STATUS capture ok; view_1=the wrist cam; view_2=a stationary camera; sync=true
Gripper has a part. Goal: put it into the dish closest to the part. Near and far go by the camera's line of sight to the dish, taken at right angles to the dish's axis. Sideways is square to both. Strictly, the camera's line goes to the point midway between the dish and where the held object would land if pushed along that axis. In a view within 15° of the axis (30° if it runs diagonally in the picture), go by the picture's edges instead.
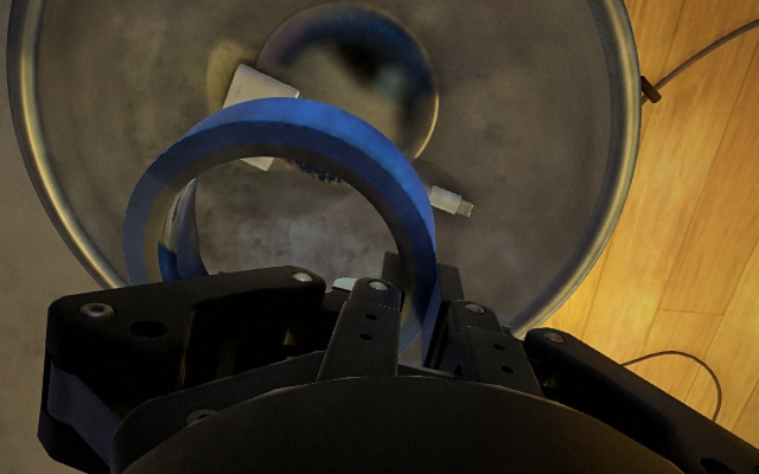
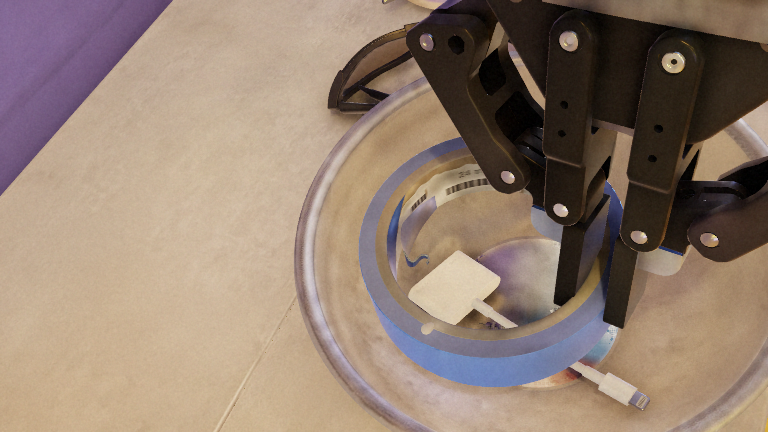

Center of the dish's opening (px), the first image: (317, 166)
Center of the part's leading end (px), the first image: (294, 236)
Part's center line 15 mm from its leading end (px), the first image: (285, 259)
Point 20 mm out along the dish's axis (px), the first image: (306, 192)
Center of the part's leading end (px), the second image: (492, 268)
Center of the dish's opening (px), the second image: (532, 222)
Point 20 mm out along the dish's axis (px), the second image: (532, 192)
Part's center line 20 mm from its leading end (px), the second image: (490, 240)
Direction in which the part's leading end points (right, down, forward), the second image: [0.17, 0.57, 0.80]
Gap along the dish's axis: 1.2 mm
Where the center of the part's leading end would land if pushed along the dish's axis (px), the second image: (493, 270)
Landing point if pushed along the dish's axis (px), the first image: (295, 234)

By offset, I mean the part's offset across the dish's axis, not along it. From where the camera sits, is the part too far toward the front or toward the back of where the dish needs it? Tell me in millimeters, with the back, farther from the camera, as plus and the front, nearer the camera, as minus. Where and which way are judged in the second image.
-21.3 mm

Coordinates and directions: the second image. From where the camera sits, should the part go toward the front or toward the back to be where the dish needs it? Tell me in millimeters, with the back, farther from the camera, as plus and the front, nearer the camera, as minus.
+21.3 mm

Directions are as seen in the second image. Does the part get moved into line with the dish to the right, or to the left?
right

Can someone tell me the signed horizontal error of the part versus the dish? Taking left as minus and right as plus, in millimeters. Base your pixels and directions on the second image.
-16.2 mm

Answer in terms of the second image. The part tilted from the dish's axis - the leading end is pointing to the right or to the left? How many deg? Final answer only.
Left, 0.1°

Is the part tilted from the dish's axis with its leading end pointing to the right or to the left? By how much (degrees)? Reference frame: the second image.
Left, 0.1°

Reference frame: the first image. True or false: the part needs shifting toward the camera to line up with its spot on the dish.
True
